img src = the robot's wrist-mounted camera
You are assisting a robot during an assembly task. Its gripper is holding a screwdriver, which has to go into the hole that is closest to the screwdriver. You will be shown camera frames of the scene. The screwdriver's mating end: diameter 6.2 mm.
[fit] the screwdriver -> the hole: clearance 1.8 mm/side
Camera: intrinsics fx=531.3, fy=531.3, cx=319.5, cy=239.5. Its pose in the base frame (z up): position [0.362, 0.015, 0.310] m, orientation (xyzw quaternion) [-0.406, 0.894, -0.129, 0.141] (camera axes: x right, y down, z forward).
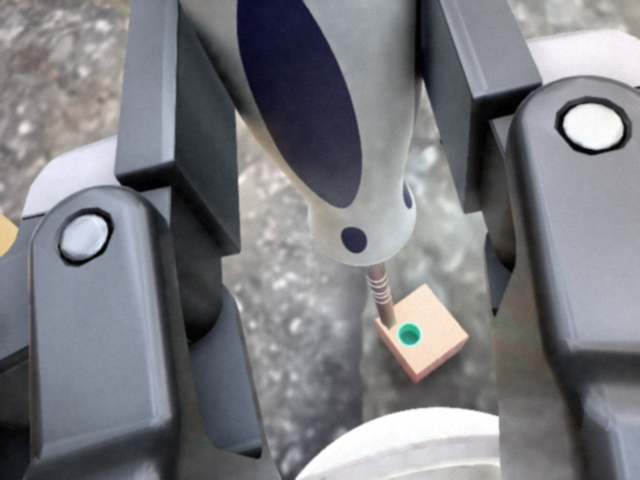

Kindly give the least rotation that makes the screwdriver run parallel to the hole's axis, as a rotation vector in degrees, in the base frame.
[-1, -5, 0]
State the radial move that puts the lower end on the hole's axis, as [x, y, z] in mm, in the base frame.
[-5.1, -6.6, 0.0]
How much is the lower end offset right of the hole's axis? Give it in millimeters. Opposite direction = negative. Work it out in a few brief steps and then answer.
Lower end at (390, 327), hole at (409, 334)
Gap along the axis ≈ 18.6 mm
Pushed straight in, it lands at (391, 335)
Its miss has a component of 18.2 px left
Scale that way ≈ 2.18 px/mm
Offset = 18.2 / 2.18 = 8.3 mm
Final answer: -8.3
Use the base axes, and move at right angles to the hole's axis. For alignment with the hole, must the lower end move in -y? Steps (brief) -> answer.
Move right ≈ 8.3 mm, along [-0.64, -0.77, 0.00]
Move down in the image ≈ -0.2 mm, along [-0.77, 0.64, 0.00]
y: 8.3 × -0.77 + -0.2 × 0.64 = -6.5 mm
Final answer: Yes
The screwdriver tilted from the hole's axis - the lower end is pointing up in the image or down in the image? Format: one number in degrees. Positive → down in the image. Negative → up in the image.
4
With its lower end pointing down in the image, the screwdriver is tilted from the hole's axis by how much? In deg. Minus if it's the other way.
4
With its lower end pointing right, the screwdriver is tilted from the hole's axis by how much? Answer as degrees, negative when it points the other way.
2
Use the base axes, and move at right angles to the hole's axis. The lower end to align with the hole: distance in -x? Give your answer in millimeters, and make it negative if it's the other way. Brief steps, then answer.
Move right ≈ 8.3 mm, along [-0.64, -0.77, 0.00]
Move down in the image ≈ -0.2 mm, along [-0.77, 0.64, 0.00]
x: 8.3 × -0.64 + -0.2 × -0.77 = -5.2 mm
Final answer: 5.2
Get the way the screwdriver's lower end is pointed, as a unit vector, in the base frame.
[-0.08, 0.02, -1.00]
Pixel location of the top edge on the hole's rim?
(408, 323)
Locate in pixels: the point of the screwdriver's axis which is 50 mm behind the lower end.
(380, 289)
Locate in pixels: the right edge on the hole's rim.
(420, 334)
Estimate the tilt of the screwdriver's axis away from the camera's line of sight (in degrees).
15 degrees
